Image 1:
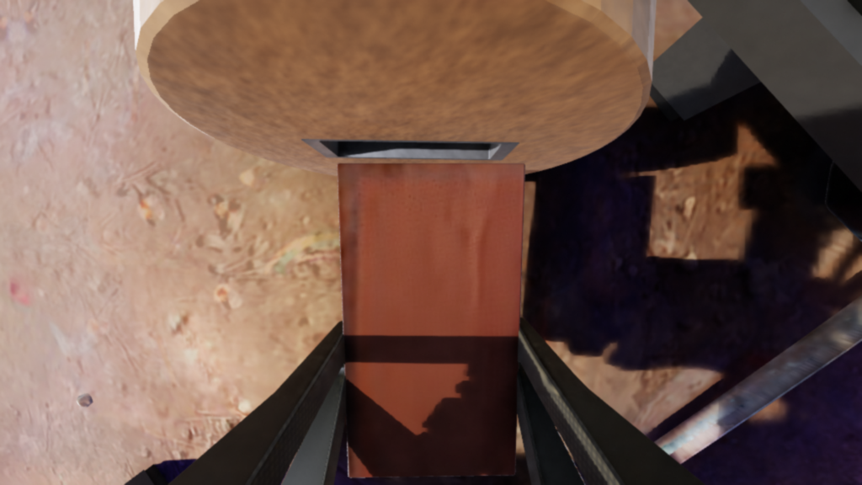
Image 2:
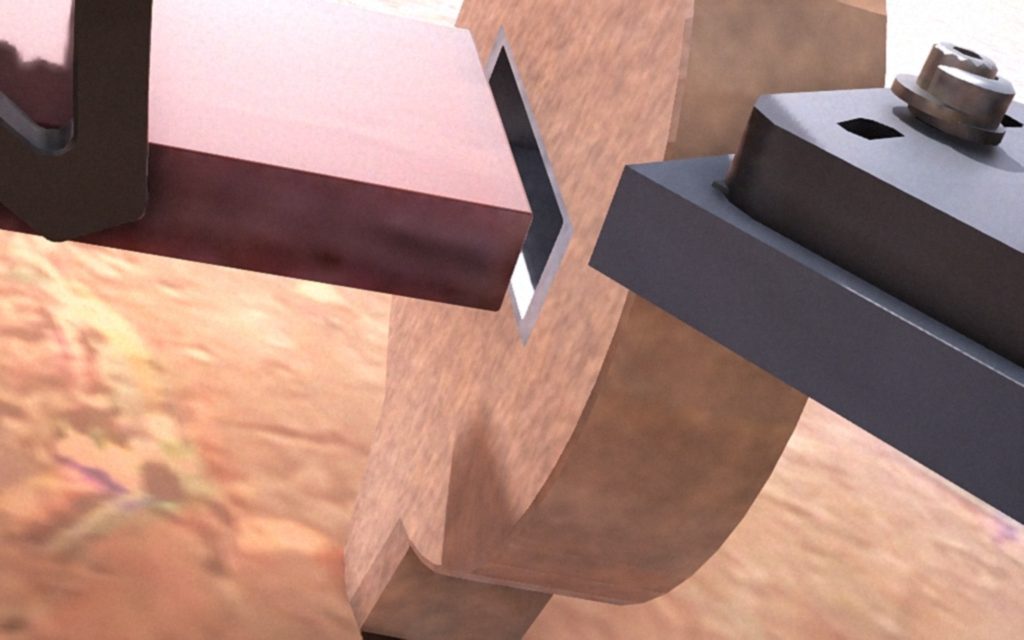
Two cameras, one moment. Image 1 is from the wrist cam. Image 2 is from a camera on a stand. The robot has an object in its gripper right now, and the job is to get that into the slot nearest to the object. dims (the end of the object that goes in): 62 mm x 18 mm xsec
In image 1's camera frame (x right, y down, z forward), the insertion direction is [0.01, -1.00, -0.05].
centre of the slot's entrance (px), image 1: (412, 150)
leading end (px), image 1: (431, 168)
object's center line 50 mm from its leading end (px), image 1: (431, 302)
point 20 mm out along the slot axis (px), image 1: (411, 204)
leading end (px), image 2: (485, 162)
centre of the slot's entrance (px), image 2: (512, 173)
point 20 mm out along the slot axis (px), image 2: (399, 145)
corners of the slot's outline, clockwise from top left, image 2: (503, 43), (564, 221), (522, 321), (469, 133)
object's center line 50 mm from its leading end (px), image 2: (180, 104)
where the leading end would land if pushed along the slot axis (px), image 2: (527, 172)
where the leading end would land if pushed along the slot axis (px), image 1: (431, 147)
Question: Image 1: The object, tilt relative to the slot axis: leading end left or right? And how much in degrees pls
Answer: left, 1.1°
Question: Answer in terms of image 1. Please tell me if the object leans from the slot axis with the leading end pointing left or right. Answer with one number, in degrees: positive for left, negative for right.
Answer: 1.1
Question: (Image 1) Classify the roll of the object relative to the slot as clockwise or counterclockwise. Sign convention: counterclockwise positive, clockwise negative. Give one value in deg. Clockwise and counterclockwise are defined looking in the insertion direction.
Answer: -0.7
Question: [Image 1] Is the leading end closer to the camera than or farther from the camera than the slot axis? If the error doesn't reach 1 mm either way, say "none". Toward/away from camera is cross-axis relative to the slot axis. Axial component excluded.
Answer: closer
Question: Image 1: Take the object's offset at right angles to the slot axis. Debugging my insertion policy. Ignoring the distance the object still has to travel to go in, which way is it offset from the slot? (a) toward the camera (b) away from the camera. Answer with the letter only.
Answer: a
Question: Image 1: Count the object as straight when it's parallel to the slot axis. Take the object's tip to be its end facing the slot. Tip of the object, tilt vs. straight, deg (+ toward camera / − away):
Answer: 2.7°
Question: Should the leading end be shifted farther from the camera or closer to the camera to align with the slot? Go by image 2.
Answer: farther
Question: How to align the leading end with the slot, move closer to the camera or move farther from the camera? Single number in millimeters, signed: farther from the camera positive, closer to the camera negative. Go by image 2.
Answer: 8.2
